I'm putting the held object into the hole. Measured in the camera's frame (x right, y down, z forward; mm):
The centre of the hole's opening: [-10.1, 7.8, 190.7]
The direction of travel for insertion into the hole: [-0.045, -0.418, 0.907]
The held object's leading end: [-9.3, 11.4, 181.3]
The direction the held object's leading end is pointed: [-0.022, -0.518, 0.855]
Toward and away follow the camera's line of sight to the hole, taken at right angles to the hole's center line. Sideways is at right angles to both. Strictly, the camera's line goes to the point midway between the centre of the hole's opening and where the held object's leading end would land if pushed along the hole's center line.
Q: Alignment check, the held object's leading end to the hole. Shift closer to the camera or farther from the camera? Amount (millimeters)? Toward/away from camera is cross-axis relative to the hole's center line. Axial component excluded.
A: Farther, 0.6 mm

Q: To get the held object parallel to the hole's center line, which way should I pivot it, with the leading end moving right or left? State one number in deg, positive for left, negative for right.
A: 1

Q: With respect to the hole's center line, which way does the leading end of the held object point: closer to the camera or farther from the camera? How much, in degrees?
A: Closer, 7°
